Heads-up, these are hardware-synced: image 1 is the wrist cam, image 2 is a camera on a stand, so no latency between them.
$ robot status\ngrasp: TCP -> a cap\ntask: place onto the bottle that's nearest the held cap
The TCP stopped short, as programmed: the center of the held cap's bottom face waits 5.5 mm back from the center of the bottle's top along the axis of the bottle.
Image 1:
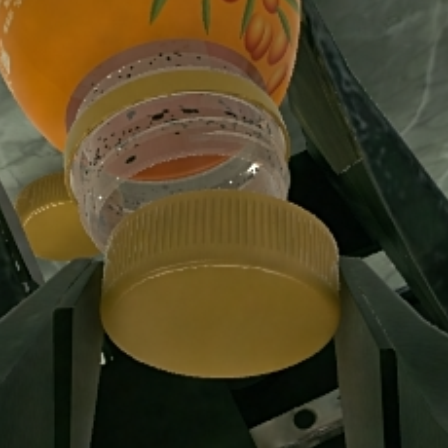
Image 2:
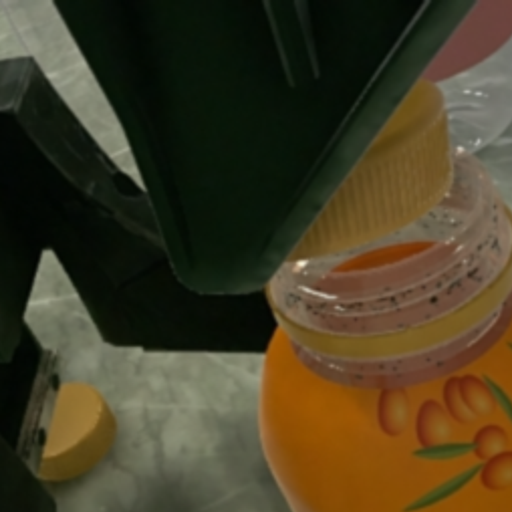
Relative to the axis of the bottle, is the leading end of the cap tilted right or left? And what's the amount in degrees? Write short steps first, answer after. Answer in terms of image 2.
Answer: Leading end at (312, 202)
10 mm back along its center line: (302, 142)
If it were straight, that would be at (297, 149)
The difference has a component of 5.9 px right
At about 7.01 px/mm, that's 5.9 / 7.01 = 0.8 mm
Its tail end leans asin(0.8 / 10) = 5° that way, so its leading end points left
Final answer: left, 5°

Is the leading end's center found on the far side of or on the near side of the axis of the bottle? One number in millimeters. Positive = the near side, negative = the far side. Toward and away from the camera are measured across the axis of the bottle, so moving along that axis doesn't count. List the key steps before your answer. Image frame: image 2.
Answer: Image 2: leading end at (312, 202), bottle at (370, 206)
Image 1: leading end at (222, 261), bottle at (190, 215)
Let g be the gap along the axis, d the offset away from image 2's camera, and s the offset to the right in image 2
s ≈ -8.2 mm
In image 2 it looks 3.3 mm out along the axis: 0.82 g + 0.57 d + 0.02 s = 3.3
In image 1 it looks 3.7 mm across the axis (right is positive): -0.97 d - 0.24 s = 3.7
Solving: g = 5.5 mm, d = -1.8 mm
Final answer: 1.8

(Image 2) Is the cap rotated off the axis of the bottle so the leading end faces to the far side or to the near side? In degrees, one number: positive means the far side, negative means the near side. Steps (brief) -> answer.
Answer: If it were straight, the cap would be seen about 57° from end-on
It's seen about 68° from end-on
Its tail end leans 68 - 57 = 11° to the far side, so its leading end points to the near side
Final answer: -11

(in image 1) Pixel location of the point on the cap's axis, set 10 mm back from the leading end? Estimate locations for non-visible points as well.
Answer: (221, 311)

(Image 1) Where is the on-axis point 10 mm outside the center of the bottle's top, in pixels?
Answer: (201, 264)

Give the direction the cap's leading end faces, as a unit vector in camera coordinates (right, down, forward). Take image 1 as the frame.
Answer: [-0.02, -0.76, 0.65]

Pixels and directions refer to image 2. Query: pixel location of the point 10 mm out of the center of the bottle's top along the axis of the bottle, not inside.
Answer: (358, 154)

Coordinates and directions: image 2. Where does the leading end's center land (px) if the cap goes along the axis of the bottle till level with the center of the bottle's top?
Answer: (320, 228)

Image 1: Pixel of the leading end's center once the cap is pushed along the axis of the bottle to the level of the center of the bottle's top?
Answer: (216, 235)
